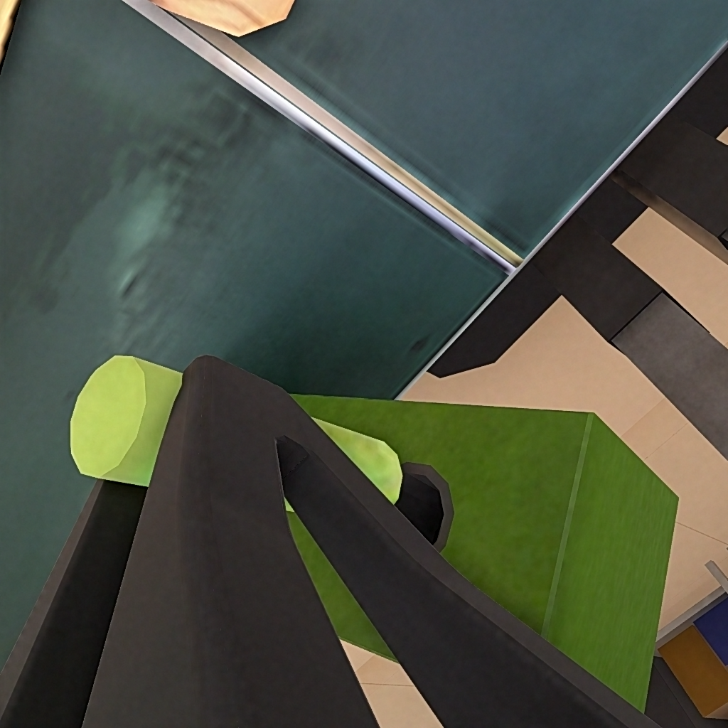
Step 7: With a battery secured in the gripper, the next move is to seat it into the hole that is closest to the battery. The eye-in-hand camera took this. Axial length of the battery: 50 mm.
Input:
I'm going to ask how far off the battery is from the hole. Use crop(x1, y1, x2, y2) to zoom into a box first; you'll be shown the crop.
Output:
crop(330, 380, 540, 590)
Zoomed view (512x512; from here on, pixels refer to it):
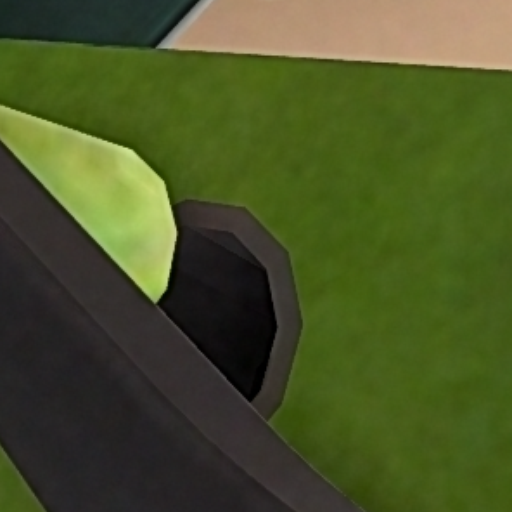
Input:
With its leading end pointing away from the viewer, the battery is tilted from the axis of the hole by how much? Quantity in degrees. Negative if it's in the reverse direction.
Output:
6
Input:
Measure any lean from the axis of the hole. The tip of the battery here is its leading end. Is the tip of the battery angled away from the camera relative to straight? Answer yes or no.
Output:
yes
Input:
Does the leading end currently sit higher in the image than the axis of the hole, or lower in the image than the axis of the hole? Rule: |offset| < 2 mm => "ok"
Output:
Higher
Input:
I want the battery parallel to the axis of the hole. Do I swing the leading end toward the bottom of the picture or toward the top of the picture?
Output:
Down
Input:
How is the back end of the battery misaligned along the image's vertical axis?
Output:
Tilted down
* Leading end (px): (99, 247)
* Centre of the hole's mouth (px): (176, 338)
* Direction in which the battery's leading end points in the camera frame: [0.60, 0.28, 0.75]
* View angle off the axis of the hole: 39°
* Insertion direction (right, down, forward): [0.61, 0.43, 0.66]
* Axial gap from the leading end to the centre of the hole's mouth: 11.1 mm
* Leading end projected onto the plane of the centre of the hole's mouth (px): (192, 296)
